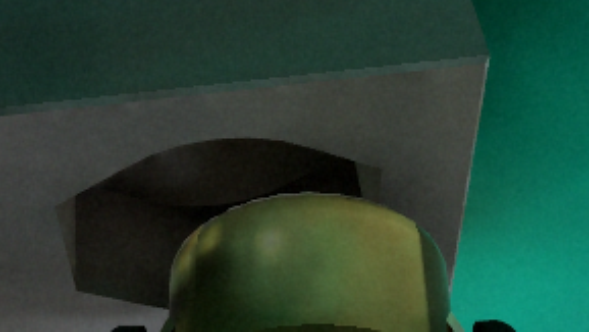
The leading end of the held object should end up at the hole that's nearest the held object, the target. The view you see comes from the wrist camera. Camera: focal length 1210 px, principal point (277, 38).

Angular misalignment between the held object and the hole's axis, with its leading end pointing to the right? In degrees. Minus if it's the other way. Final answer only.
7

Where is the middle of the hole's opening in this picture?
(223, 232)

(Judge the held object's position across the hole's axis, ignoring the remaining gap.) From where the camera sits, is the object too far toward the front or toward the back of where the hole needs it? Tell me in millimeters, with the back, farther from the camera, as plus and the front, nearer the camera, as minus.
+3 mm

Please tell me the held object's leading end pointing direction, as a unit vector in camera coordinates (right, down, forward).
[-0.01, -0.74, 0.67]

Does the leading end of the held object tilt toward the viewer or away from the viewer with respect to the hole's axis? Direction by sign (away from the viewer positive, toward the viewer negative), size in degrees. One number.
-1

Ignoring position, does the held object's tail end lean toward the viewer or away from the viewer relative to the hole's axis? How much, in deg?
1 degree away

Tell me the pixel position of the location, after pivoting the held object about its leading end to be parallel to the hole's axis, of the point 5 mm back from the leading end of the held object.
(314, 301)

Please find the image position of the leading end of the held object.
(307, 257)

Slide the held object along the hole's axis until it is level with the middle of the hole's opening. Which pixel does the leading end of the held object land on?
(304, 239)

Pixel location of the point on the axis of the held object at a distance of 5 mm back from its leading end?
(308, 302)

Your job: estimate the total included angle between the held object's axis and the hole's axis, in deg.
7
